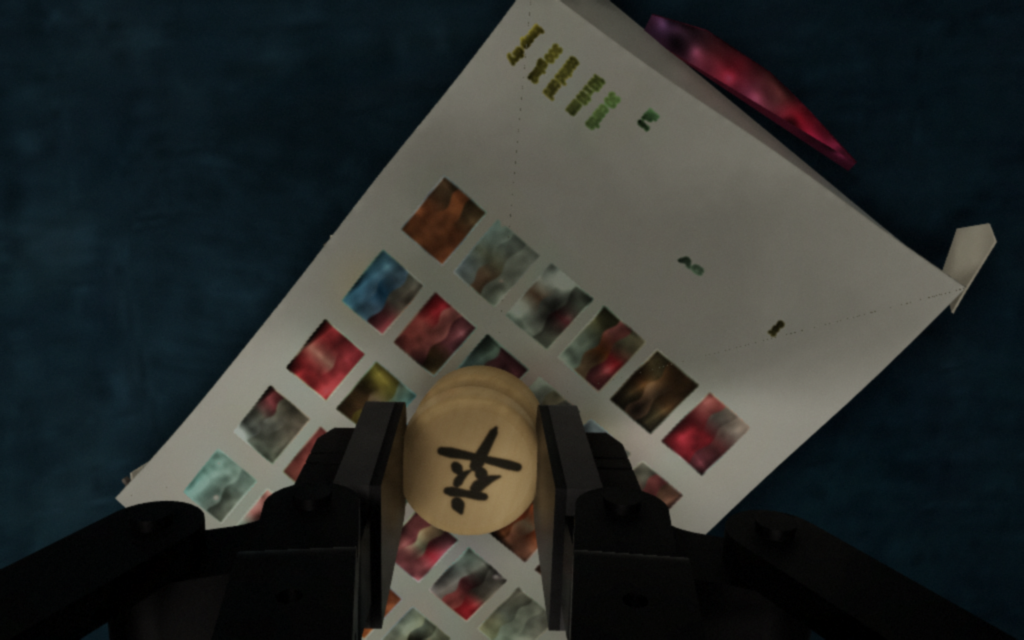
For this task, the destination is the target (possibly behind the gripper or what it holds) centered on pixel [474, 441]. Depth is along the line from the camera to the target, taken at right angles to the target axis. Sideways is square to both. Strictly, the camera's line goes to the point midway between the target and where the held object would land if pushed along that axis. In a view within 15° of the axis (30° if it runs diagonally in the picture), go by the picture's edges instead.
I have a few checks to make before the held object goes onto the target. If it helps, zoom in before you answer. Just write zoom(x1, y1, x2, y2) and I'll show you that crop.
zoom(400, 310, 610, 520)
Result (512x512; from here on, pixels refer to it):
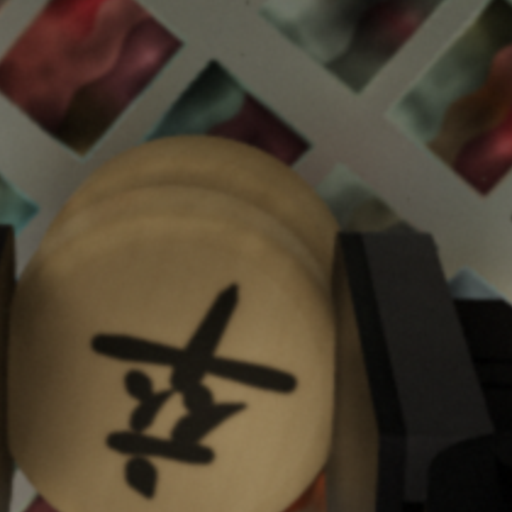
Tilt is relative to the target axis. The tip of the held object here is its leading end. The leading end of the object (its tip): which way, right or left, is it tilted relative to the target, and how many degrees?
Left, 8°
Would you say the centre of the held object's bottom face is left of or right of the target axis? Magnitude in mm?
Right, 0.3 mm
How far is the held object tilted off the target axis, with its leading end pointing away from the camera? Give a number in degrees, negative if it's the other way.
7
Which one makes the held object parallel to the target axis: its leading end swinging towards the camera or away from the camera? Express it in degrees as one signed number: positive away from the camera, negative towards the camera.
-7
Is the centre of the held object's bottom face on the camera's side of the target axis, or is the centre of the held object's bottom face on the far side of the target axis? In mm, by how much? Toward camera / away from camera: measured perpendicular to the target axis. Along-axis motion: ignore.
Camera's side, 0.4 mm
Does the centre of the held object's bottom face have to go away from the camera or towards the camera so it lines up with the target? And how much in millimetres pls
Away, 0.4 mm
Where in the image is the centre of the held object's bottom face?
[172, 344]
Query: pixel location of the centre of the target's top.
[181, 319]
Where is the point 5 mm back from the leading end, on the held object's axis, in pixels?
[172, 366]
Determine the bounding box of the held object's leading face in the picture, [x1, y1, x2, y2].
[4, 182, 339, 502]
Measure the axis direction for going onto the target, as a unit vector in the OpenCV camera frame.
[0.14, -0.22, 0.97]
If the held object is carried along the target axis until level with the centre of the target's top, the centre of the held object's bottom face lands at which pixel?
[186, 317]
